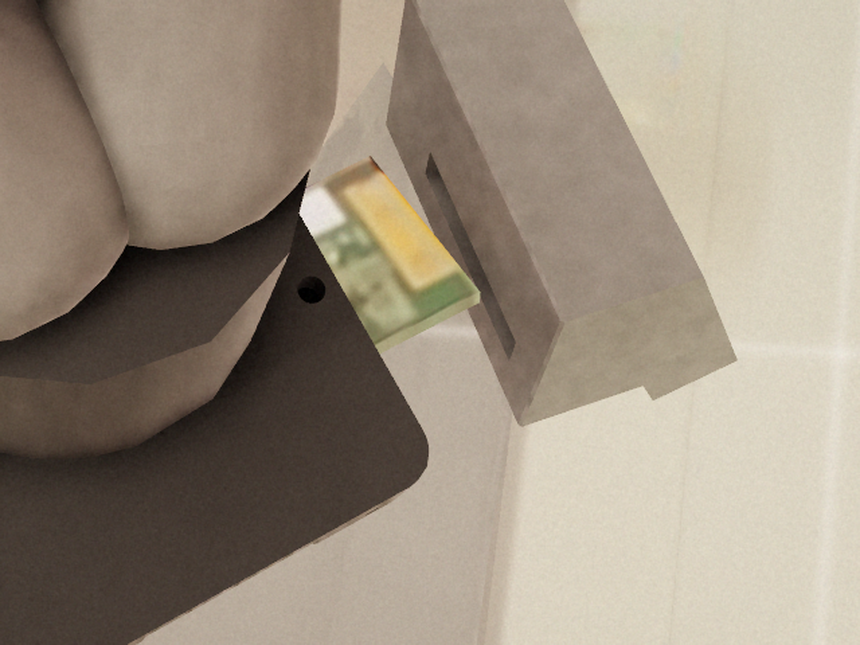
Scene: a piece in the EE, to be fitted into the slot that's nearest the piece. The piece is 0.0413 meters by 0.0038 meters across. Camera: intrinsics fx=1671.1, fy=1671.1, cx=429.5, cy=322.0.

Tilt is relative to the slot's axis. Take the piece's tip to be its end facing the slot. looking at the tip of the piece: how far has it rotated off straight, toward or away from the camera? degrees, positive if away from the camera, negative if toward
+3.5°

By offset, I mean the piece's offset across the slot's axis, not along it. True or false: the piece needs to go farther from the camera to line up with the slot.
False

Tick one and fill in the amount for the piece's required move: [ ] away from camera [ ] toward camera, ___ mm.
Toward camera, 4.1 mm

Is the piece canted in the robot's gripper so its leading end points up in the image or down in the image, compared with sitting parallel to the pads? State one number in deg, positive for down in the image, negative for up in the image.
-0.1

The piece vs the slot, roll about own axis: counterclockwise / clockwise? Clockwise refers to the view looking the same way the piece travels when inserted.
Counterclockwise

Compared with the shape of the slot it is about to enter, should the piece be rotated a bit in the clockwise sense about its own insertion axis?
Yes

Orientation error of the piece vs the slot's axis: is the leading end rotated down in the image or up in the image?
Up

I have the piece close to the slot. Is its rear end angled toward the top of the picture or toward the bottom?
Bottom

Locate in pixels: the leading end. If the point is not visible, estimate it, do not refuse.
[425, 226]

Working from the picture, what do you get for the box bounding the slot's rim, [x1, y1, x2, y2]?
[425, 151, 516, 361]

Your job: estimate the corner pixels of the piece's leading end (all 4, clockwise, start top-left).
[373, 153], [480, 292], [479, 302], [374, 164]

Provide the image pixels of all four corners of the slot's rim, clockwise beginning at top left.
[429, 151], [516, 342], [509, 361], [425, 173]

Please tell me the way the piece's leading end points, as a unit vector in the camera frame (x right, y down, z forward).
[0.85, -0.45, 0.29]

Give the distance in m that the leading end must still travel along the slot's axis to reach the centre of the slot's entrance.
0.0060 m

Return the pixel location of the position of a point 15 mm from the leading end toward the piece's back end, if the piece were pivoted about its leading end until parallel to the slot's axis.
[358, 246]

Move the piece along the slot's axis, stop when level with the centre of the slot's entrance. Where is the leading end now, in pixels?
[452, 218]
